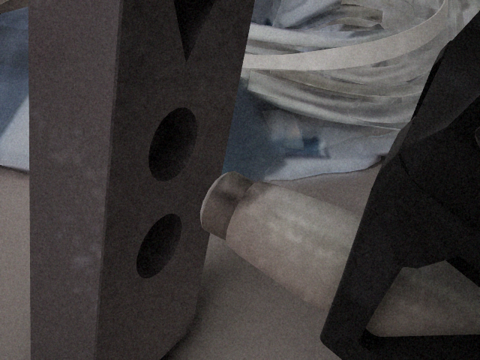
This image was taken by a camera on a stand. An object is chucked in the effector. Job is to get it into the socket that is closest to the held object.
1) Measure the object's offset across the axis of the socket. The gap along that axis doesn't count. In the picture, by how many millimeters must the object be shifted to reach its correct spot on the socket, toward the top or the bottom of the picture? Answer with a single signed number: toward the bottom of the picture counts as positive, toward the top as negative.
-12.0 mm

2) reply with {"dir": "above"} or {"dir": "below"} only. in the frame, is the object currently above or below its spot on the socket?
{"dir": "below"}

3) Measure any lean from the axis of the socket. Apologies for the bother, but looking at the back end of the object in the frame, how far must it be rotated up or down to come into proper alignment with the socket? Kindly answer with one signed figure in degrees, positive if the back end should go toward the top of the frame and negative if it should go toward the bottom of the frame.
+3°

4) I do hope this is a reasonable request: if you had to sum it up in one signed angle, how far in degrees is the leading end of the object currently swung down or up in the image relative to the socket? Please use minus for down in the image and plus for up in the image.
+3°

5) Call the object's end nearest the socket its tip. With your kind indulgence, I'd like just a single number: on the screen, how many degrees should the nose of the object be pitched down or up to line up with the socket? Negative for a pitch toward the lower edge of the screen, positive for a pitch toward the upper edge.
-3°

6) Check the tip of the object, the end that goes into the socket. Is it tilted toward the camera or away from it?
Toward the camera

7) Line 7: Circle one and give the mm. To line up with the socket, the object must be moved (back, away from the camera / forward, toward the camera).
Back, away from the camera, 3.4 mm

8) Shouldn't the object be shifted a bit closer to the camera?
No

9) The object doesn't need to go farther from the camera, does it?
Yes, it does.
